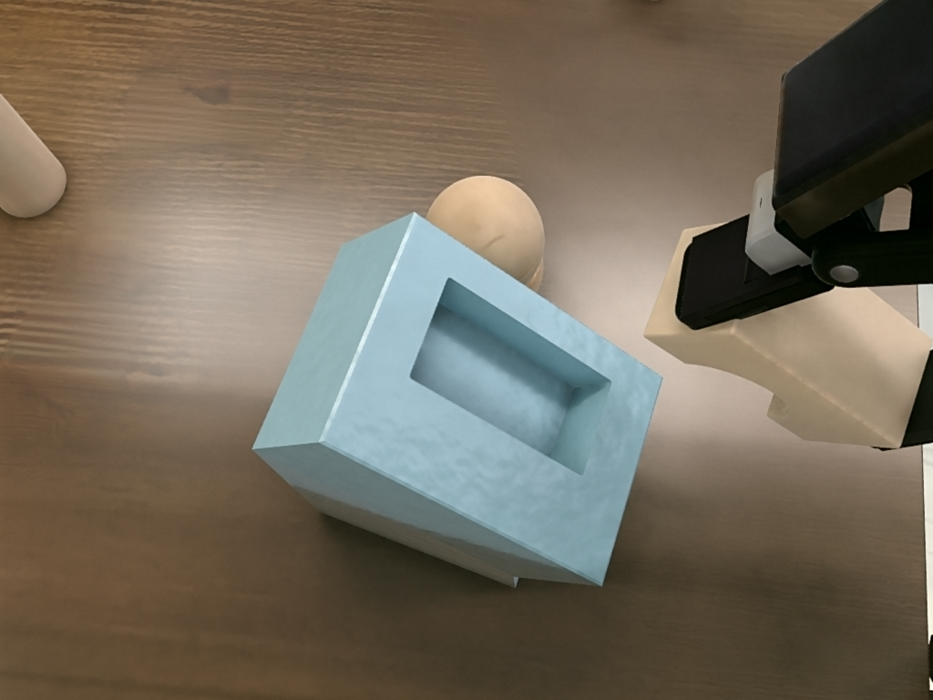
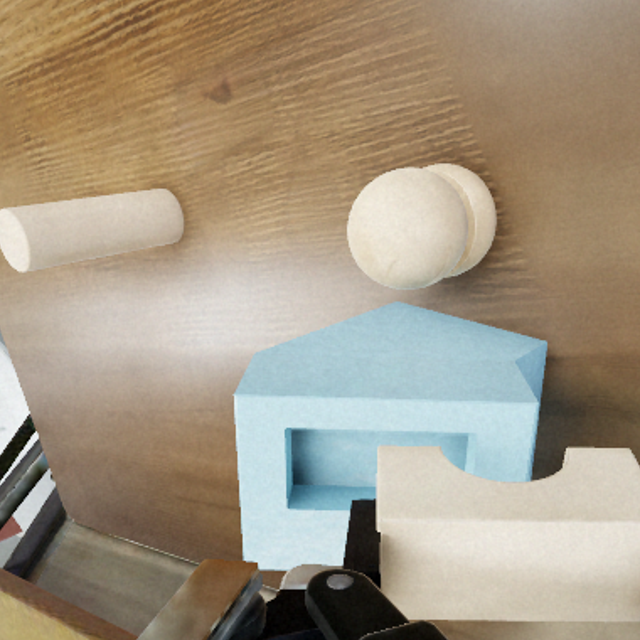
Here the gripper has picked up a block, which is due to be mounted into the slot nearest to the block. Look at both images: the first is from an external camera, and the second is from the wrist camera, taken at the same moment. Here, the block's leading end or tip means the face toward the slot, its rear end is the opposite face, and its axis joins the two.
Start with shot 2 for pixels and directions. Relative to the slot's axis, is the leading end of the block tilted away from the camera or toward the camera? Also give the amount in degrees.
toward, 7°

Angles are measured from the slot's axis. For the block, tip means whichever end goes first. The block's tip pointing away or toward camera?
toward
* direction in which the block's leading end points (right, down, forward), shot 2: [0.00, -0.55, 0.84]
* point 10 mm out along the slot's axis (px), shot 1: (540, 375)
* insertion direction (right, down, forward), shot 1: [-0.55, 0.12, 0.82]
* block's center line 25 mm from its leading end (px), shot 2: (513, 561)

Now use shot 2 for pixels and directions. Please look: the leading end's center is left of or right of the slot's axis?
right

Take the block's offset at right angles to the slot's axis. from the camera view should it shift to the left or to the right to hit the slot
to the left
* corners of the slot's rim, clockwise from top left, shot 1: (448, 276), (612, 381), (582, 476), (408, 377)
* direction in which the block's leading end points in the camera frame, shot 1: [-0.50, 0.01, 0.86]
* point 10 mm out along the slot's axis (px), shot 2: (380, 486)

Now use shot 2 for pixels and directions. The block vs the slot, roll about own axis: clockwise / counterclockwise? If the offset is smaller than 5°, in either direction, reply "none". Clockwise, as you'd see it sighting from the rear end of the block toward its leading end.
none
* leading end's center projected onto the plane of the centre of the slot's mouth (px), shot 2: (472, 417)

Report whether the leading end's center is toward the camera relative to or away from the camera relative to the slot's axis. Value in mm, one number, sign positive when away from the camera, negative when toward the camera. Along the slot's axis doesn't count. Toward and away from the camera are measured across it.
-14

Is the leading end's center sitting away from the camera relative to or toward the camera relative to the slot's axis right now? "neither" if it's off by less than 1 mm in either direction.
toward
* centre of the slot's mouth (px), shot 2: (379, 472)
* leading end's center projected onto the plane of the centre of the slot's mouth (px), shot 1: (612, 361)
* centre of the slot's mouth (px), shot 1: (517, 379)
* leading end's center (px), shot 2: (497, 494)
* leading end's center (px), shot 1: (745, 339)
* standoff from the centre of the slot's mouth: 50 mm

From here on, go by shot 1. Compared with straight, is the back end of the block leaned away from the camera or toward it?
Toward the camera

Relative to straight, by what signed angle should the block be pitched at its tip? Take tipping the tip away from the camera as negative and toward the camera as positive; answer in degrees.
+4°
